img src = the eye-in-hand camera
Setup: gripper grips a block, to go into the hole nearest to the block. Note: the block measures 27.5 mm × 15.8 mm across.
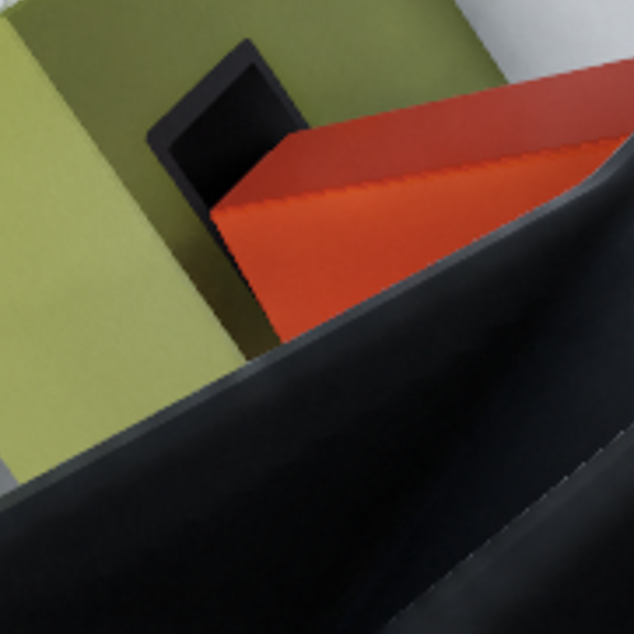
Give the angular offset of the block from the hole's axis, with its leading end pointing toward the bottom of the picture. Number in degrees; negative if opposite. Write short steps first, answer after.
Leading end at (305, 273)
10 mm back along its center line: (370, 265)
If it were straight, that would be at (370, 249)
The difference has a component of 14.6 px toward the bottom of the picture
At about 9.62 px/mm, that's 14.6 / 9.62 = 1.5 mm
Its tail end leans asin(1.5 / 10) = 9° that way, so its leading end points toward the top of the picture
=> -9
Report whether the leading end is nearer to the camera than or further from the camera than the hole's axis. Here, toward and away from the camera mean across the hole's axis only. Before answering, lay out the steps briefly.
Leading end at (305, 273), hole at (286, 209)
Gap along the axis ≈ 8.5 mm
Pushed straight in, it lands at (253, 291)
Its miss has a component of 56.9 px nearer to the camera
Scale that way ≈ 5.75 px/mm
Offset = 56.9 / 5.75 = 9.9 mm
=> nearer
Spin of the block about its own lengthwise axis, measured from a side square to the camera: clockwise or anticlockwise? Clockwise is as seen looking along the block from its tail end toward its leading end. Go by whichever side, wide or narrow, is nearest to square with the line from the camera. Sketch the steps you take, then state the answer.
Across its leading end, its midline runs from (248, 170) to (361, 373)
Square to the camera, that would run from (293, 149) to (318, 404)
So it's rolled about 33° anticlockwise
=> anticlockwise
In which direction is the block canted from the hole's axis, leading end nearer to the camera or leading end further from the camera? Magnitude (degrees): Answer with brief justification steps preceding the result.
Leading end at (305, 273)
10 mm back along its center line: (370, 265)
If it were straight, that would be at (370, 249)
The difference has a component of 3.9 px nearer to the camera
At about 5.87 px/mm, that's 3.9 / 5.87 = 0.7 mm
Its tail end leans asin(0.7 / 10) = 4° that way, so its leading end points further from the camera
=> further, 4 degrees
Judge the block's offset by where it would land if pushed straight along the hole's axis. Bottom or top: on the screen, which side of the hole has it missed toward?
bottom
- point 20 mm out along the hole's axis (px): (406, 161)
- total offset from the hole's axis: 12.5 mm
